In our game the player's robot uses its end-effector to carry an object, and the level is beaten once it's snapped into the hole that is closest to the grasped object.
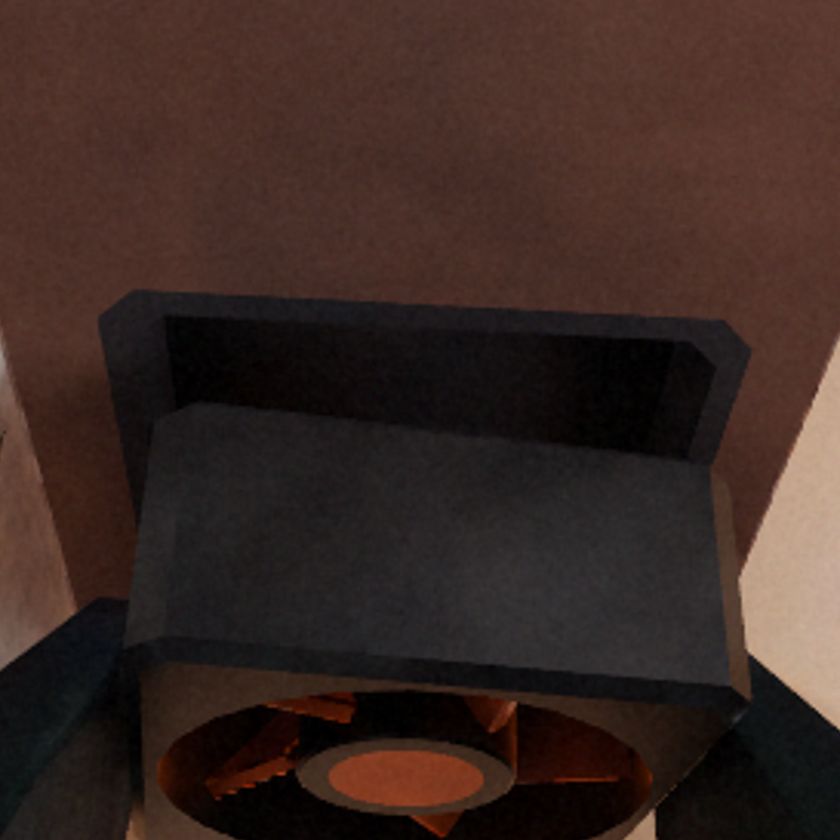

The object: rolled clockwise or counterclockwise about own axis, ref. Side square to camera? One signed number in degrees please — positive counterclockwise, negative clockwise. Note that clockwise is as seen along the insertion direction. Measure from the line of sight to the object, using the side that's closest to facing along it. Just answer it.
-8
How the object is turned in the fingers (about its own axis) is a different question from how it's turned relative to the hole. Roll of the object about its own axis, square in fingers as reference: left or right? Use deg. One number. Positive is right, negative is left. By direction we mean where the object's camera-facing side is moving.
6
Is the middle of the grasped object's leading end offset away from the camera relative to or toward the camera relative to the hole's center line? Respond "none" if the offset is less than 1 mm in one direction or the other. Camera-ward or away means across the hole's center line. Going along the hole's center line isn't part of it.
none
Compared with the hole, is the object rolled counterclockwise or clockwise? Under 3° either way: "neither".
Clockwise
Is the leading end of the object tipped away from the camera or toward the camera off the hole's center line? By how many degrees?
Toward, 7°
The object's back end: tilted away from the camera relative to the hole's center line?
Yes
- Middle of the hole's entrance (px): x=416, y=515
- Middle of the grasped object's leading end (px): x=411, y=566
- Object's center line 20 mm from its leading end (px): x=405, y=792
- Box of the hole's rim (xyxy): [127, 313, 724, 659]
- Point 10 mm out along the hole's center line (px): x=415, y=610
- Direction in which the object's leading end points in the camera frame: [0.00, -0.88, 0.48]
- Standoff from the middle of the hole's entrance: 5.1 mm
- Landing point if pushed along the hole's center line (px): x=412, y=519
